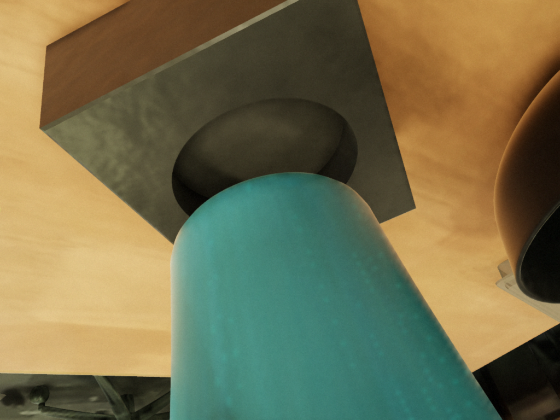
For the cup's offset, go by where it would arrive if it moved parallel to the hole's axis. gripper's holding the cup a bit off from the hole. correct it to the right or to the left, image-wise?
to the right
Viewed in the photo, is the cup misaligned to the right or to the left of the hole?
Left
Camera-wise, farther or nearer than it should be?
Nearer
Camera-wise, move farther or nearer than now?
Farther
